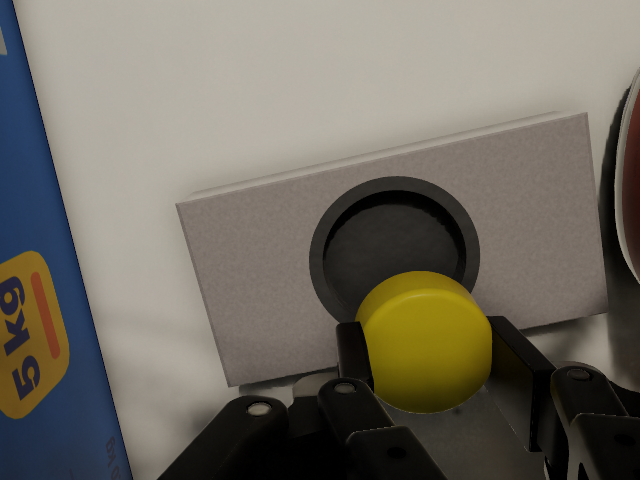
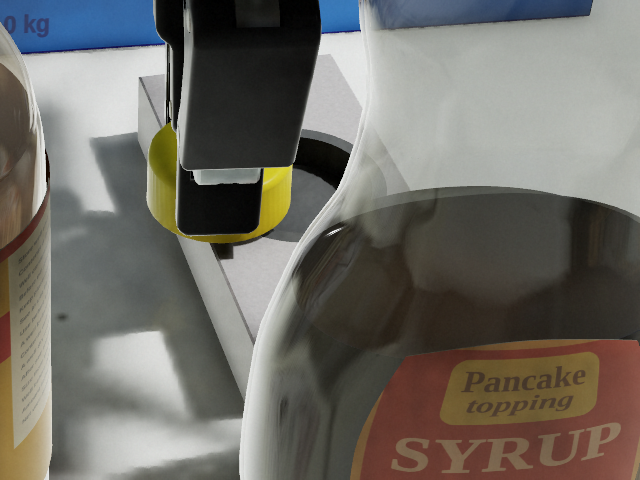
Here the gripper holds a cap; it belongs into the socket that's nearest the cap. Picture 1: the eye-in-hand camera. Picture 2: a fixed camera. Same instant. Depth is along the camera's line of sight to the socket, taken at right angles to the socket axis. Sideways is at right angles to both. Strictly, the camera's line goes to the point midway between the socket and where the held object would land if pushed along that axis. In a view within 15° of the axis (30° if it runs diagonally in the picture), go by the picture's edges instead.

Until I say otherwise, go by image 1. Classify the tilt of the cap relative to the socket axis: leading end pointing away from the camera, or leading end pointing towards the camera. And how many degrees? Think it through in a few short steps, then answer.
If it were straight, the cap would be seen about 25° from end-on
It's seen about 26° from end-on
Its back end leans 26 - 25 = 1° away from the camera, so its leading end points towards the camera
Final answer: Towards, 1°
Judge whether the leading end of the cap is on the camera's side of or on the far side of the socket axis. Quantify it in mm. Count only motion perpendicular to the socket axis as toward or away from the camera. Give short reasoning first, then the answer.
Image 1: leading end at (417, 331), socket at (394, 261)
Image 2: leading end at (218, 197), socket at (295, 182)
Let g be the gap along the axis, d the offset away from image 1's camera, and s the offset to the right in image 1
s ≈ -1.3 mm
In image 1 it looks 22.8 mm out along the axis: 0.3 g + 0.95 d + 0.01 s = 22.8
In image 2 it looks -6.0 mm out along the axis: 0.79 g - 0.32 d - 0.53 s = -6.0
Solving: g = 1.1 mm, d = 23.7 mm
Final answer: Far side, 23.7 mm
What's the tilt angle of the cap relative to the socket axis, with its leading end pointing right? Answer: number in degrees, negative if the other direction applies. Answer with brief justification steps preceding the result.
Leading end at (417, 331)
10 mm back along its center line: (422, 345)
If it were straight, that would be at (422, 344)
The difference has a component of 0.5 px left
At about 3.42 px/mm, that's 0.5 / 3.42 = 0.1 mm
Its back end leans asin(0.1 / 10) = 1° that way, so its leading end points right
Final answer: 1
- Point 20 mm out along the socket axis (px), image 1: (402, 281)
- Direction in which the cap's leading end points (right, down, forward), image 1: [0.02, -0.27, 0.96]
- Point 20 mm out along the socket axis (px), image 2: (301, 126)
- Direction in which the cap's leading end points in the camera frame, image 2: [-0.05, 0.76, 0.64]
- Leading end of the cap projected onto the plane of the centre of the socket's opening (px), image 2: (218, 200)
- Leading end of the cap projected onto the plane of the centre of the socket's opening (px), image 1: (416, 329)
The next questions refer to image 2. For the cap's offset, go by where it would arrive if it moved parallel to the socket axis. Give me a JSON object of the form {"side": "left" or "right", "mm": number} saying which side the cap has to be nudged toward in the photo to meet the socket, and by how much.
{"side": "right", "mm": 21.2}
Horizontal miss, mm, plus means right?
-21.2 mm
